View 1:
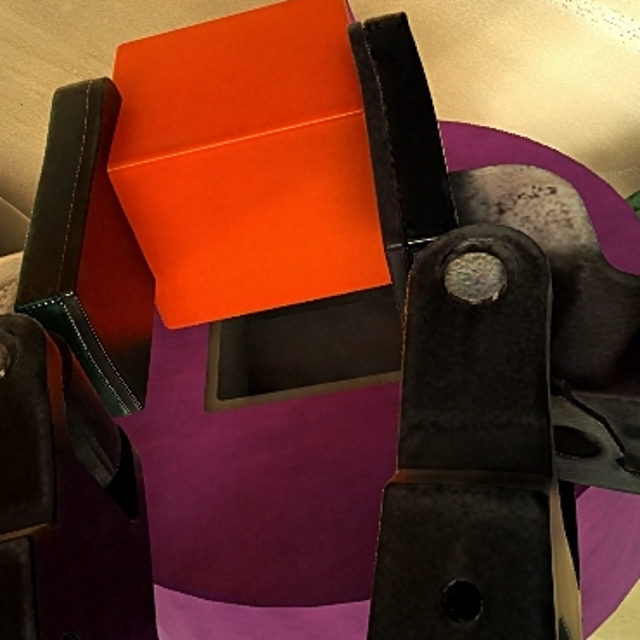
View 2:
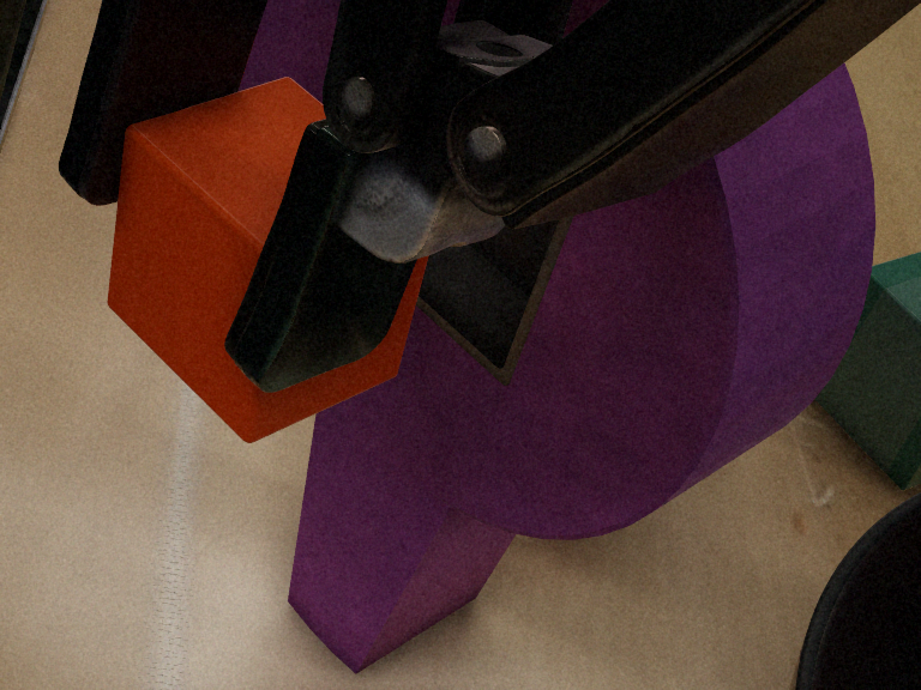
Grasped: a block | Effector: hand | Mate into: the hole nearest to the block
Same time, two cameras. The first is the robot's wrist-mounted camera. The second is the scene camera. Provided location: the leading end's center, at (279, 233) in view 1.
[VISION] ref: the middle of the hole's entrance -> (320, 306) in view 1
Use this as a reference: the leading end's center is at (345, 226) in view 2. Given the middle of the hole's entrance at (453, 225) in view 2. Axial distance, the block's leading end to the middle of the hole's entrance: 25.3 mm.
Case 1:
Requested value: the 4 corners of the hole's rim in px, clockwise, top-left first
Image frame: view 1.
(224, 259), (413, 221), (437, 364), (216, 401)

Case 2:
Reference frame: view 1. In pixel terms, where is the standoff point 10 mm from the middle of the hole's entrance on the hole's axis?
(305, 263)

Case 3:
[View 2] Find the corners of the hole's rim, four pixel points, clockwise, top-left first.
(403, 74), (563, 207), (501, 371), (357, 240)

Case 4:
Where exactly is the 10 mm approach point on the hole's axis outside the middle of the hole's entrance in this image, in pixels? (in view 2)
(406, 245)

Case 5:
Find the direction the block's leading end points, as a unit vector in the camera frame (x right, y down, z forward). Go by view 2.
[0.71, -0.34, 0.62]

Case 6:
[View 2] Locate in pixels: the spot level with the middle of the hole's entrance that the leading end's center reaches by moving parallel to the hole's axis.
(471, 174)

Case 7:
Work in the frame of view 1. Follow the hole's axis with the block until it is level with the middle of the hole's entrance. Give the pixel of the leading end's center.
(320, 352)

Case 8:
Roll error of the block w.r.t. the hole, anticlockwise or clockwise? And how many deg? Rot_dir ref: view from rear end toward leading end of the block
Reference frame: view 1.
anticlockwise, 3°

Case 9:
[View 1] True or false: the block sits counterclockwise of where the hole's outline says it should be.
True.

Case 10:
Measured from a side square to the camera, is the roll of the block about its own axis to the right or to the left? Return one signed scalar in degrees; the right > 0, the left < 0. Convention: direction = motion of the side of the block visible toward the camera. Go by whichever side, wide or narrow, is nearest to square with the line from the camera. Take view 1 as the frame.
-8

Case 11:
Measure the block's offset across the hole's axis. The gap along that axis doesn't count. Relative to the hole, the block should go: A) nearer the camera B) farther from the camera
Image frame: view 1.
B

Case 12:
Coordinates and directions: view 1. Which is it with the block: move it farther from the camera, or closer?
Move it farther from the camera, 10.0 mm.

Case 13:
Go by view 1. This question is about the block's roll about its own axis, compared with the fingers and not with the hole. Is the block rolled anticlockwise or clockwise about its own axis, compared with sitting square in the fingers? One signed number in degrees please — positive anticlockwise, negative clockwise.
3
